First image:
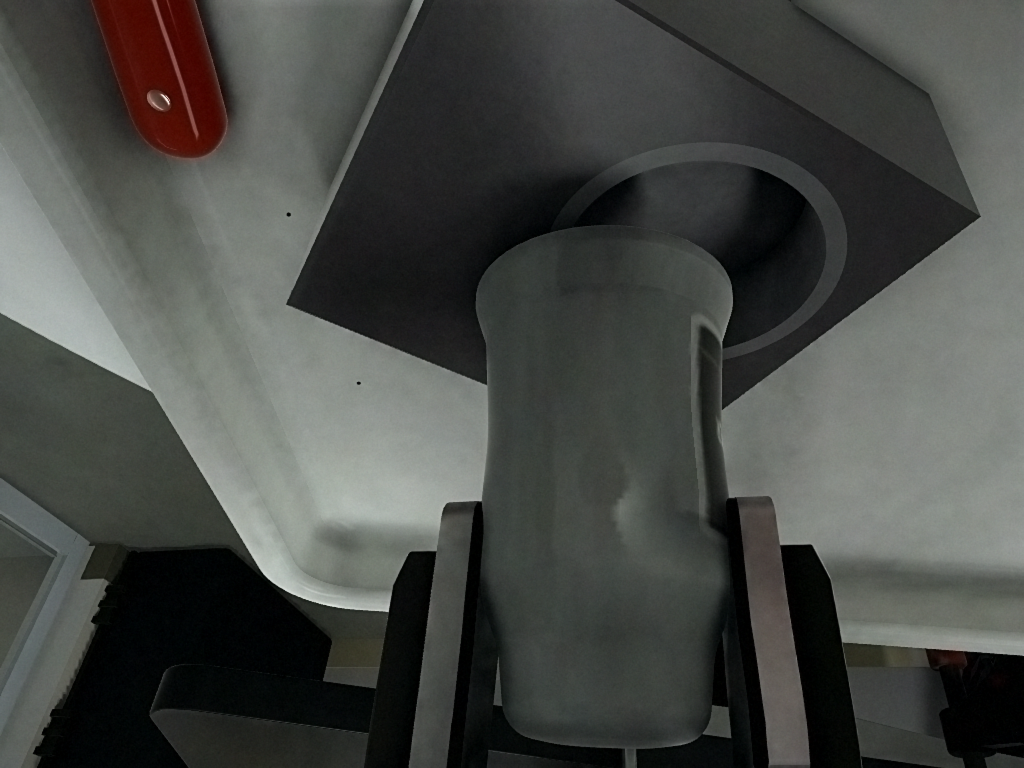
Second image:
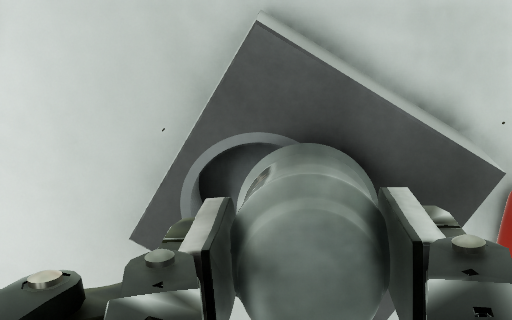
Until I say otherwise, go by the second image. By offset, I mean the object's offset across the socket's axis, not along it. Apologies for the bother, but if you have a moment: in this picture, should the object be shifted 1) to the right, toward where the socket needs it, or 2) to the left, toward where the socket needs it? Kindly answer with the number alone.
2
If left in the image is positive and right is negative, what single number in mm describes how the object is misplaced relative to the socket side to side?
-15.3 mm
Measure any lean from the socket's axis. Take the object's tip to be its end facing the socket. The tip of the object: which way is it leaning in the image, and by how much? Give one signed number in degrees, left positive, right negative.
-1.9°
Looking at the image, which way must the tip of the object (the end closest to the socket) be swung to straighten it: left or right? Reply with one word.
left
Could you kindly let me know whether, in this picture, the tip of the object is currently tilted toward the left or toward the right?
The tip is tilted toward the right.
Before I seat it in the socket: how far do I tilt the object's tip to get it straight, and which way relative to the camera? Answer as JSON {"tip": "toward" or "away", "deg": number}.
{"tip": "toward", "deg": 13.3}
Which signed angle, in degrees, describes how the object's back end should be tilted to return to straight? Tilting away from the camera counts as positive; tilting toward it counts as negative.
+13.3°
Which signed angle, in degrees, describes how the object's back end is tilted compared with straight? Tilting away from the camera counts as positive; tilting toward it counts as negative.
-13.3°
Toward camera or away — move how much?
1.5 mm away from the camera.
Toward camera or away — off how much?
1.5 mm toward the camera.
